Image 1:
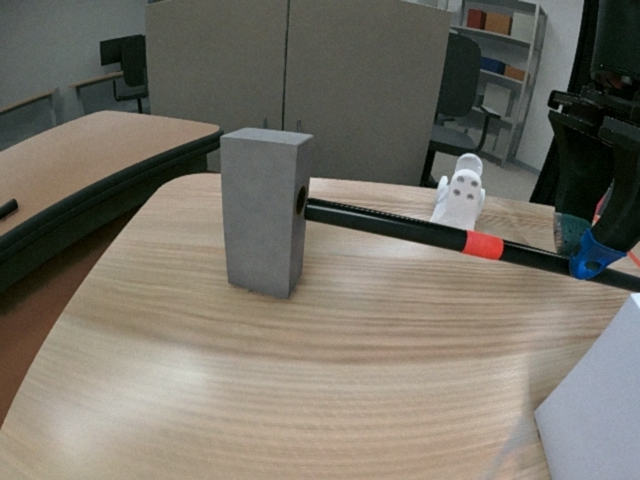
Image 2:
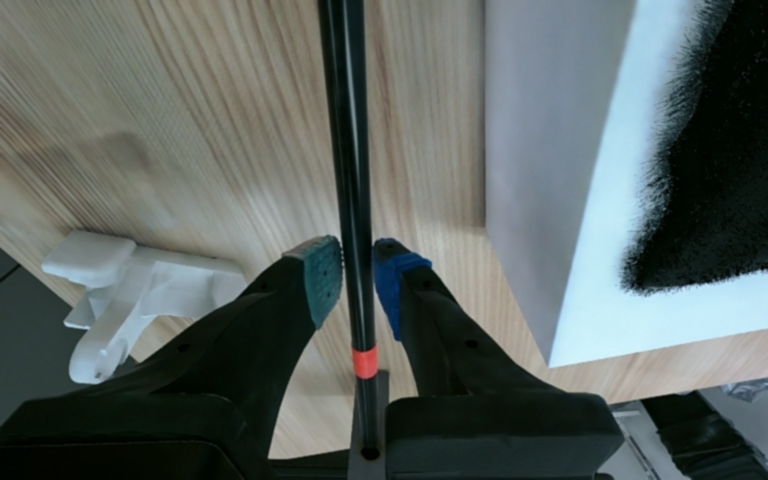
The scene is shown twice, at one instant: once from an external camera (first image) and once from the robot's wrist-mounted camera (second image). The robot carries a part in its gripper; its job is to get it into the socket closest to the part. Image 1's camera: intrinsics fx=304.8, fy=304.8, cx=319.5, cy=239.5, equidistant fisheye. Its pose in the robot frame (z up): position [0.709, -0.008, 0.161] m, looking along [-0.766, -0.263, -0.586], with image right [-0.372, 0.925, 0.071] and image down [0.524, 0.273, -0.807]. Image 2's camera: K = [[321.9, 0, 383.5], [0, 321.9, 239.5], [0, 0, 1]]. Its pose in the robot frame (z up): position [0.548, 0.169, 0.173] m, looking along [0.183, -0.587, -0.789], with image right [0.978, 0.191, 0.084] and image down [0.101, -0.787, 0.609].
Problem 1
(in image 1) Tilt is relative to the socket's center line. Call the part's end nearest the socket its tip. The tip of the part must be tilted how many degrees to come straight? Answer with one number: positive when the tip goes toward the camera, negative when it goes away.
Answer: -5.2°

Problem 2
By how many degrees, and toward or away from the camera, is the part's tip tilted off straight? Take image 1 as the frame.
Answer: 5.2 degrees, toward the camera.

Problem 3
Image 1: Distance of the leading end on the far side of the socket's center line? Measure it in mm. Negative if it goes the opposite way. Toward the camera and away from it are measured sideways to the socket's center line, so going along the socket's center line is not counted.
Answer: 2.0

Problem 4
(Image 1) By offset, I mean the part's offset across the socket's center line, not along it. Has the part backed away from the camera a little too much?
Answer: Yes

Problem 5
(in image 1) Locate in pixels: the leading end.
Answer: (305, 208)

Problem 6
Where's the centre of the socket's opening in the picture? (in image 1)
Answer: (301, 200)

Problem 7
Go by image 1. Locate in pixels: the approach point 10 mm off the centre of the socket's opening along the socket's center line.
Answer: (321, 204)

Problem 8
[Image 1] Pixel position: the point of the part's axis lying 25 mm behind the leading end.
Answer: (356, 218)

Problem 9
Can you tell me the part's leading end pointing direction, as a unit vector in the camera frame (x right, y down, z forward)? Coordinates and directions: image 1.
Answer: [-0.98, -0.20, 0.08]

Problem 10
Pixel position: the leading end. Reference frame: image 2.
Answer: (370, 439)

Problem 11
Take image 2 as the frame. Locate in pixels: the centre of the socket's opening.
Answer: (370, 447)

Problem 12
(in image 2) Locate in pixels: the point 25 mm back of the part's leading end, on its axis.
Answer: (369, 420)

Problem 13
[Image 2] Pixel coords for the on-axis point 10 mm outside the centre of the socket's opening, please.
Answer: (371, 441)

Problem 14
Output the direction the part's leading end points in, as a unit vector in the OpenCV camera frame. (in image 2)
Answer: [0.01, 0.82, 0.57]

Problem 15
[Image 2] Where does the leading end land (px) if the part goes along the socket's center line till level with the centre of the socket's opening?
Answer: (370, 441)

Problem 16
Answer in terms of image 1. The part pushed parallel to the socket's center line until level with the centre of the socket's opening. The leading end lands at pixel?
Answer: (300, 207)

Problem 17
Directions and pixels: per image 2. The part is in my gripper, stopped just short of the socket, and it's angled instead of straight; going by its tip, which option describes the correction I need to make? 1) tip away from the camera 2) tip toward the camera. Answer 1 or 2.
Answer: 1

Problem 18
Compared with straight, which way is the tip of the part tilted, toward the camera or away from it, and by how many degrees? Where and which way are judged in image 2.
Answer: Toward the camera, 1.8°
